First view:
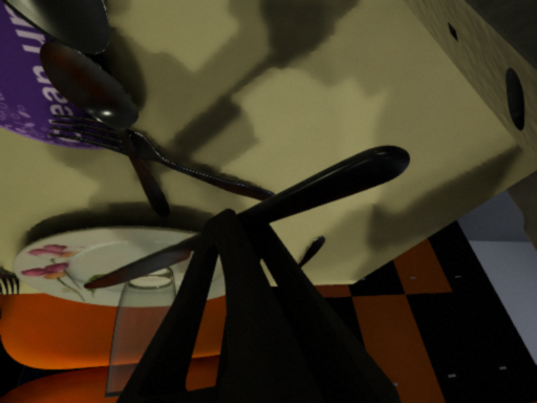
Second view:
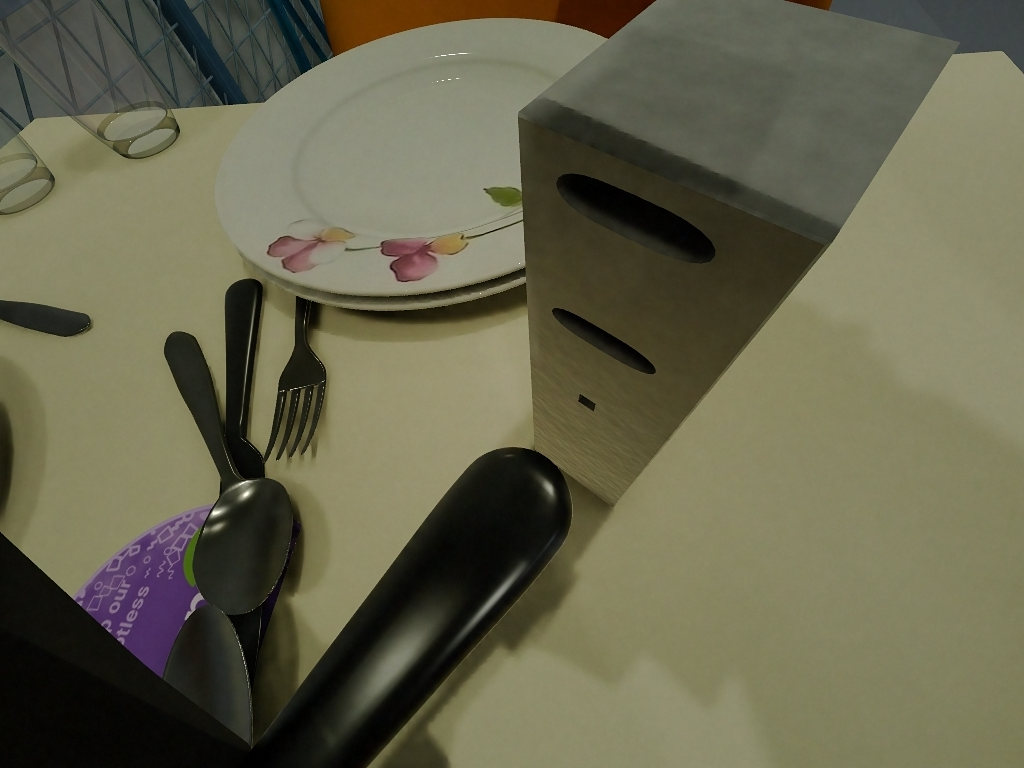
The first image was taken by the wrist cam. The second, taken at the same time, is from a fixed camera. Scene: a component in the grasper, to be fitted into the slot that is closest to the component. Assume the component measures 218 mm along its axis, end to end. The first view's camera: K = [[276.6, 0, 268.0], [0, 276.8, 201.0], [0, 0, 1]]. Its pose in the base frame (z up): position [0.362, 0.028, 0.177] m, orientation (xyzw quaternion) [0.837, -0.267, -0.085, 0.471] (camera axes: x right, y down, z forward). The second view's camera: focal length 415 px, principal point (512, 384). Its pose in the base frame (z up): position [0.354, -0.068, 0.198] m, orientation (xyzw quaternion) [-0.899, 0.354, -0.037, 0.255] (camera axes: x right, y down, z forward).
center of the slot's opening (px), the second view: (601, 340)
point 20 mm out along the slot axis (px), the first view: (424, 149)
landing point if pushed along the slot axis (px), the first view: (506, 103)
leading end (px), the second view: (548, 458)

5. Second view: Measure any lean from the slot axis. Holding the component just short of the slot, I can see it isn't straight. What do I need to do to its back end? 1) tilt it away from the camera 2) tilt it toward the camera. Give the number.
2

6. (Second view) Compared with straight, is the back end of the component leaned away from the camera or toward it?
Away from the camera
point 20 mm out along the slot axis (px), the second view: (538, 416)
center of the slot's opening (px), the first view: (515, 102)
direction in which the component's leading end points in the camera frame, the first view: [0.76, -0.35, -0.54]
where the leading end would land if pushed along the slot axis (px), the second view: (621, 365)
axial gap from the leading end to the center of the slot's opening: 24.0 mm
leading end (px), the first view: (408, 153)
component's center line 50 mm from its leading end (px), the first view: (275, 210)

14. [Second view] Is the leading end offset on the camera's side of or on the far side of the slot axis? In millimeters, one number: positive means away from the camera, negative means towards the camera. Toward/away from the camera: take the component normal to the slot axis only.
2.9

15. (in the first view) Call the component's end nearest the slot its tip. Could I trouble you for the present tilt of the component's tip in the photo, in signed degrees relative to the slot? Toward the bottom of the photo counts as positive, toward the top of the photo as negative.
+5°
